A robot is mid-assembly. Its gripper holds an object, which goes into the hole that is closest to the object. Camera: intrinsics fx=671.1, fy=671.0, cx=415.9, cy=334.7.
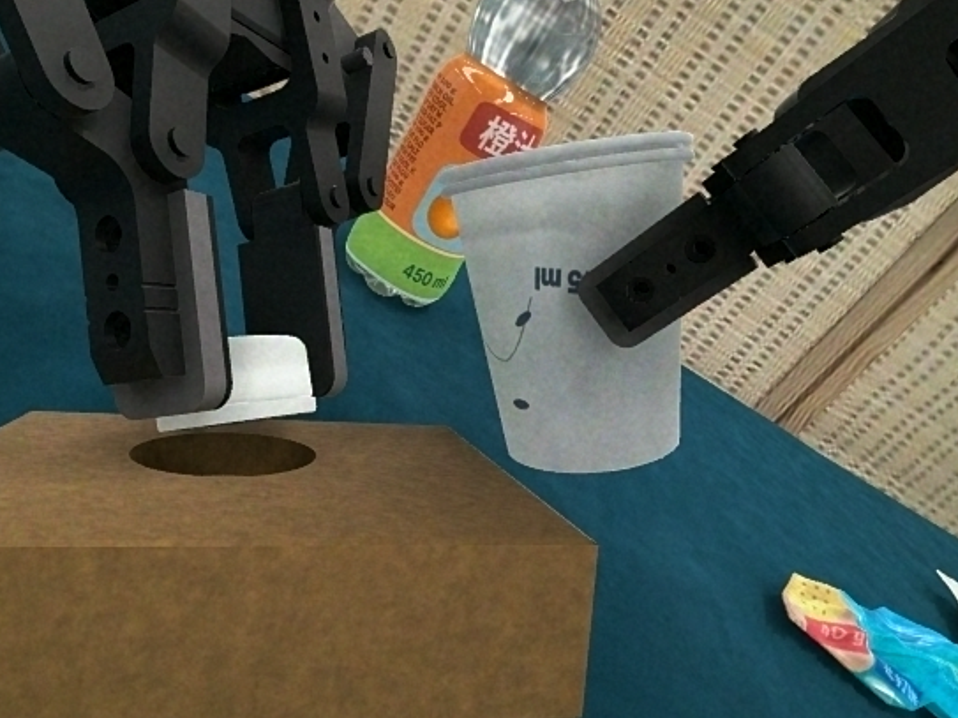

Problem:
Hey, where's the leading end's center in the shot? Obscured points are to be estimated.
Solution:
[240, 424]
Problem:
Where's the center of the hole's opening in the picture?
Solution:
[225, 451]
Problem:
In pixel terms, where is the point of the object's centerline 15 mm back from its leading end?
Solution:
[231, 350]
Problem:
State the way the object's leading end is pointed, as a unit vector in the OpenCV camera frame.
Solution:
[0.14, 0.99, -0.09]
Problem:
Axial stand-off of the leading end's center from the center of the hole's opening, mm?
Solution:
5.4 mm
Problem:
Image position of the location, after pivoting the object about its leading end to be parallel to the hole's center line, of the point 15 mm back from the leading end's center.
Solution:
[244, 350]
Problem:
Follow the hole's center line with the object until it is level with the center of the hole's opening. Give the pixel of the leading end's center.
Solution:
[238, 450]
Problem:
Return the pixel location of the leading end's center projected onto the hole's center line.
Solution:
[227, 425]
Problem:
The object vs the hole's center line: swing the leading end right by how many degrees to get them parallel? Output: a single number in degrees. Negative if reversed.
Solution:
-10
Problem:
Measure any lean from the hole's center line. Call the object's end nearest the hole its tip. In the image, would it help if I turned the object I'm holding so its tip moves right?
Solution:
No
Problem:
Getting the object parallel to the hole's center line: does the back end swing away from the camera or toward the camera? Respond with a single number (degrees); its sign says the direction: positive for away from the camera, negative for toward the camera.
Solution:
-11
